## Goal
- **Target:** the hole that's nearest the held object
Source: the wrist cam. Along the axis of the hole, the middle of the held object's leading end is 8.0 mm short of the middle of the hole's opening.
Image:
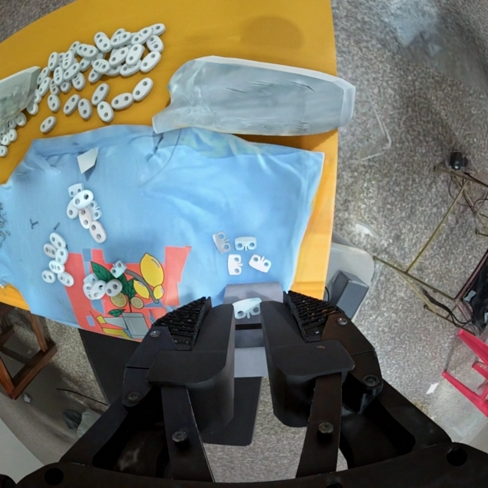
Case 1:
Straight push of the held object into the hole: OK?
Not yet. Swing the held object's rear end 3° to the far side, pivoting on its leading end. Turn it 17° clockwise, as seen from its rear end. Move the held object 2.0 mm left. Then push it straight in.
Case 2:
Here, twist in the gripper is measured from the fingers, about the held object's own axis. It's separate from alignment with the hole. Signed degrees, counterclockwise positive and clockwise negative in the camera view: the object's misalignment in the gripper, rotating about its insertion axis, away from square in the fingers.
15°
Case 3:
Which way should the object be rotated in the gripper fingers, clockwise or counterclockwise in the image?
Clockwise
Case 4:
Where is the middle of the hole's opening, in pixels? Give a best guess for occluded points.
[245, 326]
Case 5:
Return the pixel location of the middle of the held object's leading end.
[248, 316]
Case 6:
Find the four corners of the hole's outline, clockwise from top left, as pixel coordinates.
[229, 324], [261, 323], [262, 328], [229, 330]
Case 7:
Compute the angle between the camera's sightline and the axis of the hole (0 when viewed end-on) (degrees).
55°
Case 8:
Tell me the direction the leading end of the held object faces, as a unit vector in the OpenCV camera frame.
[0.07, 0.94, 0.33]
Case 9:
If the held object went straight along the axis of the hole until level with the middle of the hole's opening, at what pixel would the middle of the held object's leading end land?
[248, 326]
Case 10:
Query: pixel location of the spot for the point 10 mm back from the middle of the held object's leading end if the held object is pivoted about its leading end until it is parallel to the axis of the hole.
[246, 303]
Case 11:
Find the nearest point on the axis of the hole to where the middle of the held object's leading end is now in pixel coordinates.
[244, 316]
